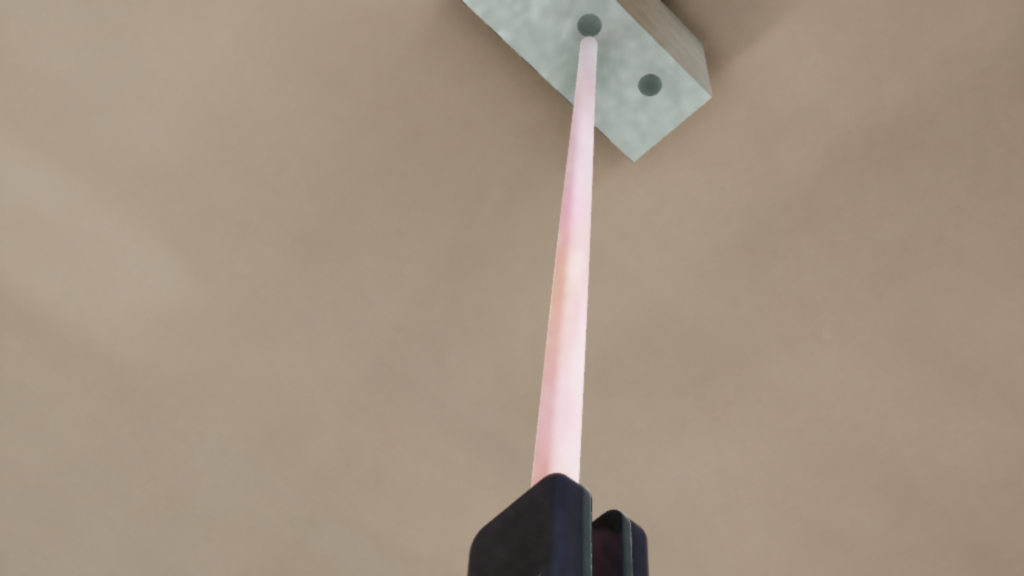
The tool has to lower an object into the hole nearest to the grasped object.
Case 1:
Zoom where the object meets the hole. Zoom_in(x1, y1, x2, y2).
zoom_in(530, 0, 630, 100)
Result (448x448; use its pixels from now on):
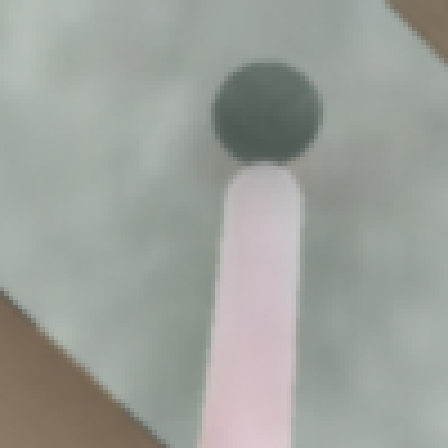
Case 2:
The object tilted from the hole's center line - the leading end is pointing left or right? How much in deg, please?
1.4° right
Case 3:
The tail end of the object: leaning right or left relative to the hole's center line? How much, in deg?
1.4° left
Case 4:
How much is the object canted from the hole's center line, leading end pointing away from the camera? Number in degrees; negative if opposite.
-1.5
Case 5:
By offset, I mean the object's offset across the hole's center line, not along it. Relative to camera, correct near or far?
Near
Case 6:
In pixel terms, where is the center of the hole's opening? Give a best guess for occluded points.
[266, 114]
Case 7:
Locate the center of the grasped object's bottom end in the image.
[264, 188]
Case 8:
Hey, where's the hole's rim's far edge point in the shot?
[265, 166]
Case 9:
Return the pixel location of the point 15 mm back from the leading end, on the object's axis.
[257, 287]
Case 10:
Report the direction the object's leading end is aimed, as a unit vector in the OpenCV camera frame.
[0.09, -0.58, 0.81]
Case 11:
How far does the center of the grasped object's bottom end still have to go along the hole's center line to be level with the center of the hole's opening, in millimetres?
1 mm
